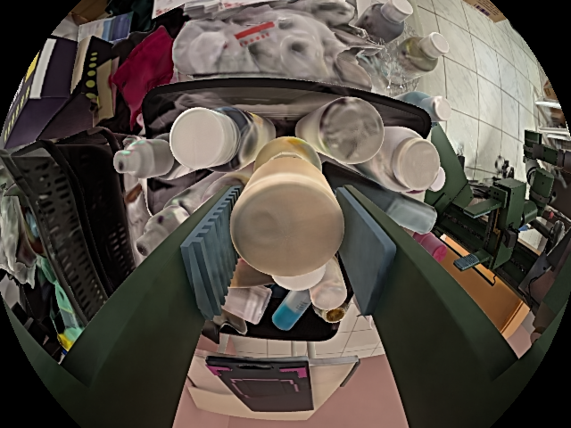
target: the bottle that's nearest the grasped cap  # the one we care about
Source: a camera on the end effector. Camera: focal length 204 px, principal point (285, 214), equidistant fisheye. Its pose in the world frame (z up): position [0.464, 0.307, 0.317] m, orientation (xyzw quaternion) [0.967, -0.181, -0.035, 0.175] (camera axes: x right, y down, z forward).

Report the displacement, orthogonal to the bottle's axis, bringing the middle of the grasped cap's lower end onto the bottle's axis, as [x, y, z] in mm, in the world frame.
[0.9, 1.9, 0.0]
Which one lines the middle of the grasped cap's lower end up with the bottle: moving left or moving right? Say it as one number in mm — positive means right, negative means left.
0
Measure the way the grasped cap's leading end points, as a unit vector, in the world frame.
[0.03, 0.08, -1.00]
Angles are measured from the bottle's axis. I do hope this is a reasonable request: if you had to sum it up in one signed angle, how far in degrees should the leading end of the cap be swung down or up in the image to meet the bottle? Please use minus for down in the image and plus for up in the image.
-5°
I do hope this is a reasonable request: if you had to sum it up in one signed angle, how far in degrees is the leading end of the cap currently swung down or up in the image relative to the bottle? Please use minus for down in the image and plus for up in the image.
+5°
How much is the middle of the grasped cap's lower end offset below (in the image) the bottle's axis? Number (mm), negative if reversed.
2
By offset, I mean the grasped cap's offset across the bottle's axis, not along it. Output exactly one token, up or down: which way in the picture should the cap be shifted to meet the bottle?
up
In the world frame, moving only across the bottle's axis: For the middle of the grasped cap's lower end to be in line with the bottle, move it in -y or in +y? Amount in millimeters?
2 mm +y
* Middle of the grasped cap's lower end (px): (287, 199)
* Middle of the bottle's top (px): (287, 182)
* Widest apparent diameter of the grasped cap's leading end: 84 px
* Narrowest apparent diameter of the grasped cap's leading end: 78 px
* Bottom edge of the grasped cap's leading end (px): (287, 235)
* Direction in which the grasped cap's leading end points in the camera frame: [0.00, -0.43, 0.90]
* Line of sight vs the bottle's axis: 12°
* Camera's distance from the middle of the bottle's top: 12.1 cm
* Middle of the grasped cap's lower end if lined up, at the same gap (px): (288, 194)
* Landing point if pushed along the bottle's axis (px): (287, 186)
